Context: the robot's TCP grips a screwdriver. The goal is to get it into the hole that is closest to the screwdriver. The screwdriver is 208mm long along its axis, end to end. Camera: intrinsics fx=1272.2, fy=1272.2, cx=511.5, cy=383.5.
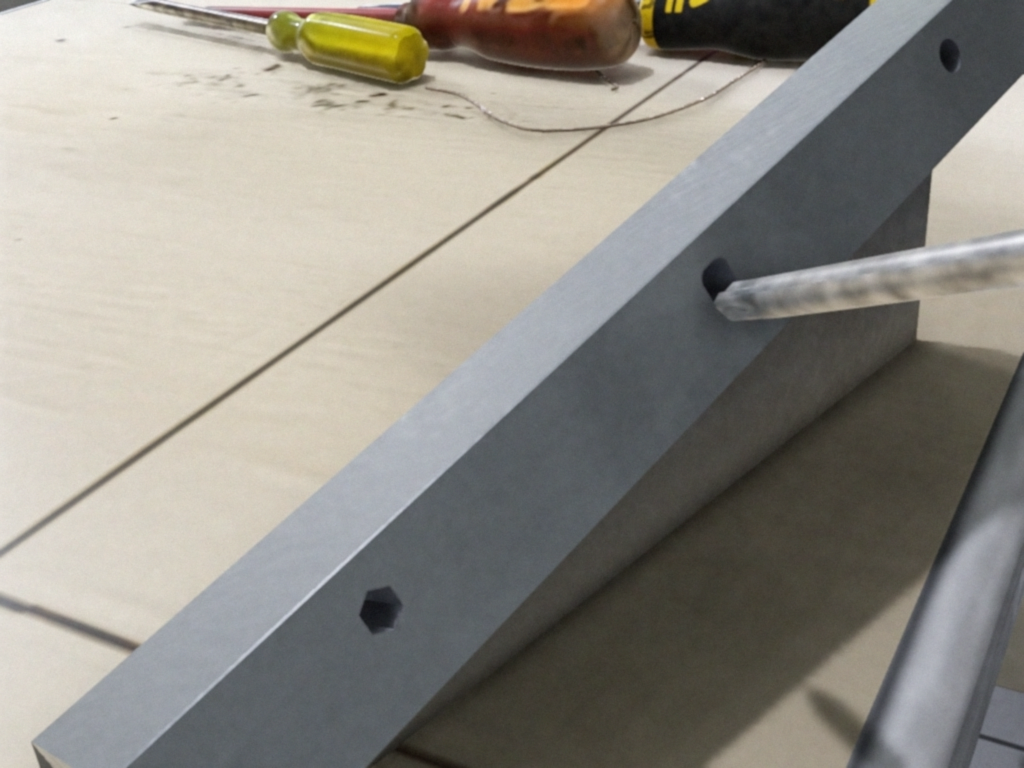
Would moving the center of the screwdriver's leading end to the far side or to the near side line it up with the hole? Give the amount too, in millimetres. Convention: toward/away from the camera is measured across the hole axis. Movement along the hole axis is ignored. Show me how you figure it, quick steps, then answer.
Leading end at [717, 303], hole at [719, 280]
Gap along the axis ≈ 2.7 mm
Pushed straight in, it lands at [704, 306]
Its miss has a component of 19.2 px to the near side
Scale that way ≈ 4.97 px/mm
Offset = 19.2 / 4.97 = 3.9 mm
=> 3.9 mm to the far side

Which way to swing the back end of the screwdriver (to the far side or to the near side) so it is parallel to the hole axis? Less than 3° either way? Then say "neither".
Far side

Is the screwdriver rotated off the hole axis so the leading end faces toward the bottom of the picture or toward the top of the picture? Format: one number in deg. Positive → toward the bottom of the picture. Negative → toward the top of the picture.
0
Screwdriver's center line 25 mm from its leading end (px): [815, 288]
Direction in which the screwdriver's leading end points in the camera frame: [-0.34, 0.02, 0.94]
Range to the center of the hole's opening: 19.0 cm
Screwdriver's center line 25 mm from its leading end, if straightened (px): [855, 280]
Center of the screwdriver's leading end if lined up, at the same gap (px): [732, 278]
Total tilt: 15°
